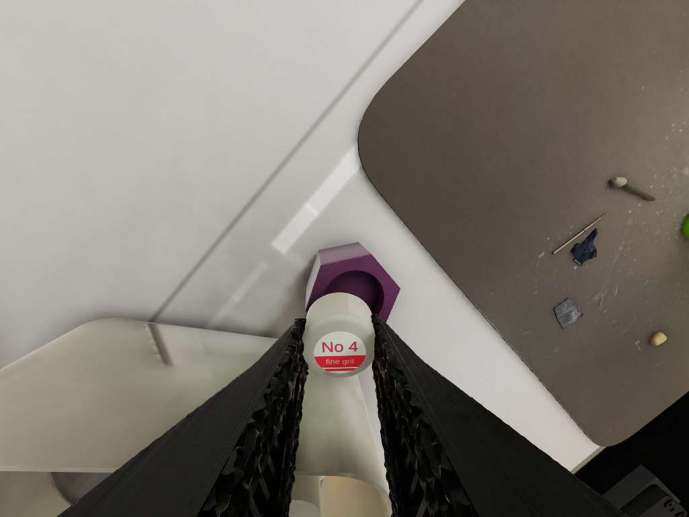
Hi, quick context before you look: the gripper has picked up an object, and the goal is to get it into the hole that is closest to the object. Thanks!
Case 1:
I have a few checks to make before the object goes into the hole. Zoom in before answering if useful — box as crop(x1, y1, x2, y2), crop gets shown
crop(240, 200, 430, 390)
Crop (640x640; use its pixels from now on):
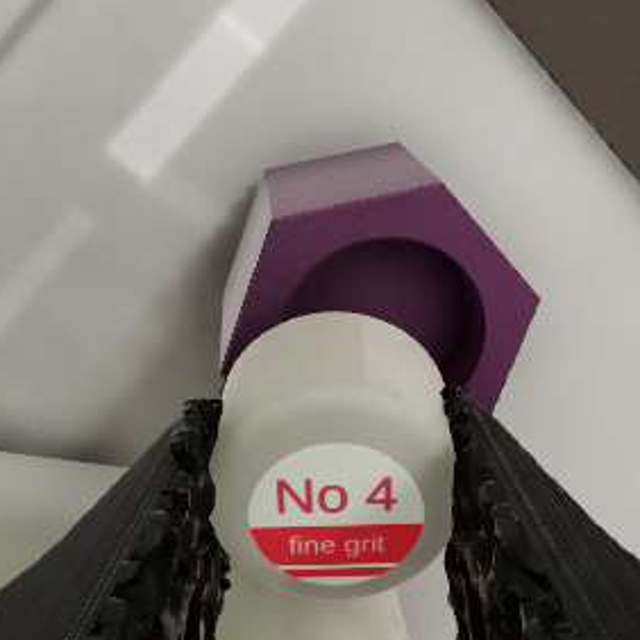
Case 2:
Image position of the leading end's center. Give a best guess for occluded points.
[334, 411]
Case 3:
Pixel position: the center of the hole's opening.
[383, 337]
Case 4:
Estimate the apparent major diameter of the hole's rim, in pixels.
211
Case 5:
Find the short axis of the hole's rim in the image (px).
190
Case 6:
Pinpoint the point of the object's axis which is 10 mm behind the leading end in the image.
[334, 460]
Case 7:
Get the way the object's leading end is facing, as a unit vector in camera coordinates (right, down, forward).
[-0.02, -0.33, 0.94]
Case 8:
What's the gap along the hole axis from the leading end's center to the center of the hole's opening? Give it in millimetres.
14 mm
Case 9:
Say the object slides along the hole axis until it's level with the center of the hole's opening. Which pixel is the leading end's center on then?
[324, 362]
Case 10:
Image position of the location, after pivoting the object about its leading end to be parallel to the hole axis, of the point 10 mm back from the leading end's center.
[344, 454]
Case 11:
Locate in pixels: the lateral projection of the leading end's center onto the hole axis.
[402, 382]
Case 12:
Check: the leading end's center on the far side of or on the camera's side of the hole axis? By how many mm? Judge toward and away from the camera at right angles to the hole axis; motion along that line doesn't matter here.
1 mm to the far side
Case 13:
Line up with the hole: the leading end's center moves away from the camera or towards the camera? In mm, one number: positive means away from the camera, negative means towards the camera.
-1
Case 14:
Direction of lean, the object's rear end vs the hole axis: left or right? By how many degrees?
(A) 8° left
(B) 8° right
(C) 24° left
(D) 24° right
A
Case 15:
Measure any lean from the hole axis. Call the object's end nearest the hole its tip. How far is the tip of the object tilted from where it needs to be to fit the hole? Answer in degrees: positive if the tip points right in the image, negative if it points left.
+8°
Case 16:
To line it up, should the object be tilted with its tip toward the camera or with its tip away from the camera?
Tilt it 3° with its tip away from the camera.
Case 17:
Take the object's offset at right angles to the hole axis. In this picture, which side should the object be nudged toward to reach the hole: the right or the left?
It should be nudged toward the right.
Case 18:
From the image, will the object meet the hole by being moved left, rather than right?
No
